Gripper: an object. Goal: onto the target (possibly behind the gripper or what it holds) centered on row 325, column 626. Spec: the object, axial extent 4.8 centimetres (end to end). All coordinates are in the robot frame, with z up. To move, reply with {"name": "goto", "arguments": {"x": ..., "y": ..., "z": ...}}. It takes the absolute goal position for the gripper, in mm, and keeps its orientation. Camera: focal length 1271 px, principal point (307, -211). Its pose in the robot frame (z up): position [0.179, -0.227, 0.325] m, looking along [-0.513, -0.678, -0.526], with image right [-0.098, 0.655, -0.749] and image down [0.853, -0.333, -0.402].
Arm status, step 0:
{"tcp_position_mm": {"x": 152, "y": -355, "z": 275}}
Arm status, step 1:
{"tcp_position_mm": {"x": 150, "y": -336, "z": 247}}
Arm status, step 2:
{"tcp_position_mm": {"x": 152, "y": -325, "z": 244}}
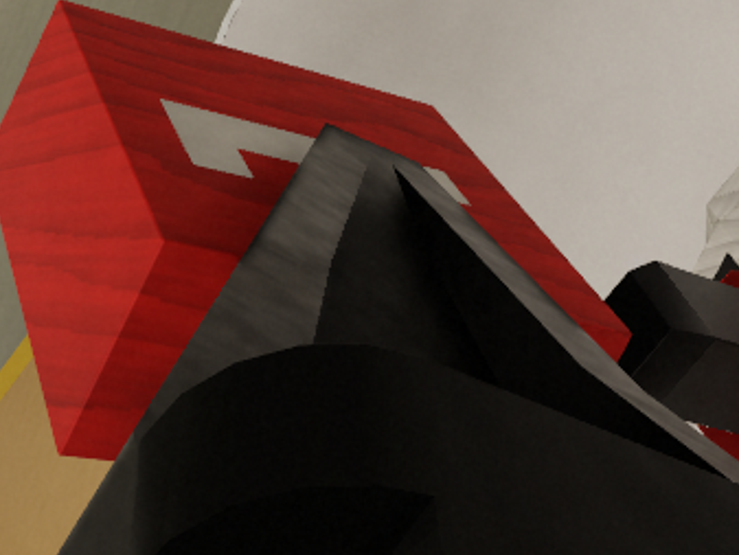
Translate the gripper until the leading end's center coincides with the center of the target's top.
{"name": "goto", "arguments": {"x": 152, "y": -325, "z": 219}}
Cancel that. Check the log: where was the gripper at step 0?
{"x": 152, "y": -355, "z": 275}
